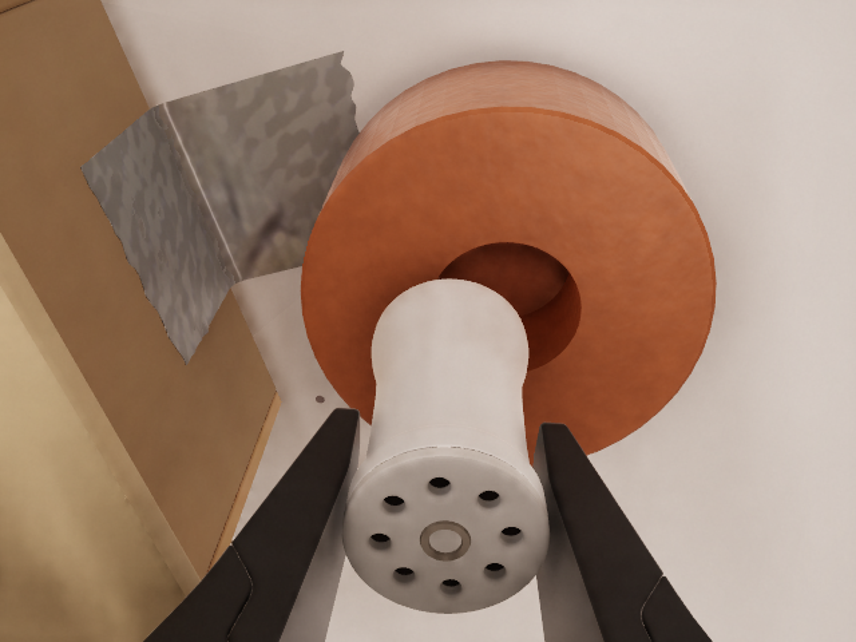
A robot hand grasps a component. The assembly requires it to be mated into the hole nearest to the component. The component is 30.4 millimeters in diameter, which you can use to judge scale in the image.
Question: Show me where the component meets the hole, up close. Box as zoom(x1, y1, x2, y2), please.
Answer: zoom(220, 172, 690, 642)
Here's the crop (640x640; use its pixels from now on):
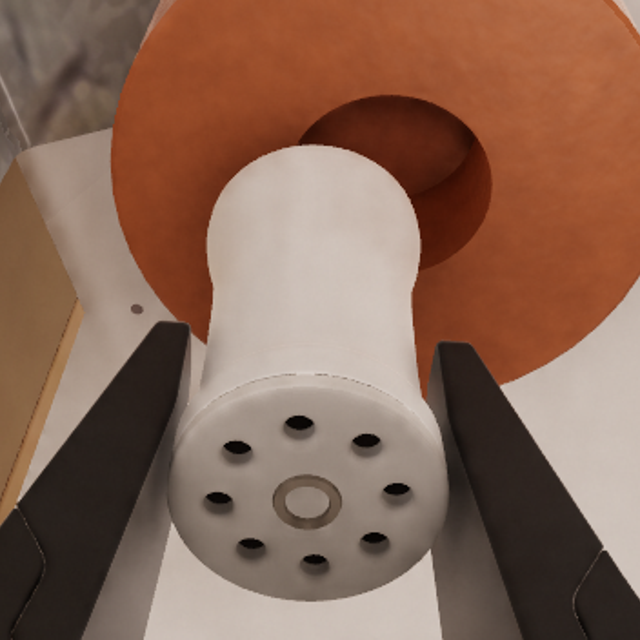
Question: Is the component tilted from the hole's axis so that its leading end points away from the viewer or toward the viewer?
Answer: Away
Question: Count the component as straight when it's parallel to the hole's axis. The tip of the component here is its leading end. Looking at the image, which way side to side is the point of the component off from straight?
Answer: Left
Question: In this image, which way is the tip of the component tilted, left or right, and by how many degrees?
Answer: Left, 2 degrees
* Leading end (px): x=313, y=235
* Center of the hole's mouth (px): x=387, y=189
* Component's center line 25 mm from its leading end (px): x=311, y=333
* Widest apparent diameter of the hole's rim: 207 px
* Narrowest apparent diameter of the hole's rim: 179 px
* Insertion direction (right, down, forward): [0.06, -0.50, 0.86]
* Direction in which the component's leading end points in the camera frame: [0.03, -0.47, 0.88]
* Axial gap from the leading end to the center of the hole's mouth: 13.5 mm
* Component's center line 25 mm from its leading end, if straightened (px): x=305, y=338
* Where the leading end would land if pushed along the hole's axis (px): x=317, y=189
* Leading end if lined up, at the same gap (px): x=389, y=235
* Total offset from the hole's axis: 10.9 mm
